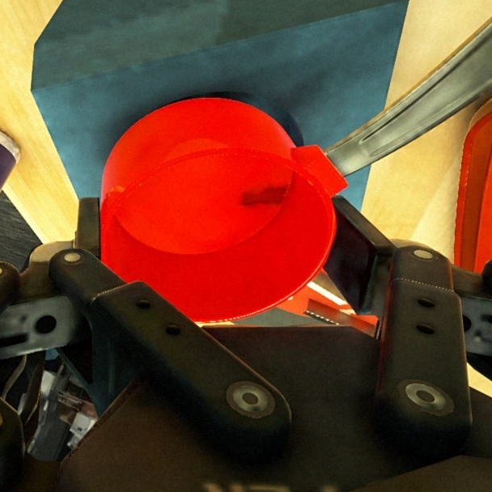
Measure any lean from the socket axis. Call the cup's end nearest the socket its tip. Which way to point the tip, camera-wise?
Toward the camera.
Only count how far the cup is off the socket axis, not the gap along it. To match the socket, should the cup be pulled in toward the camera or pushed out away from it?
Pushed out
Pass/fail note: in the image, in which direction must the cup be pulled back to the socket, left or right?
Right
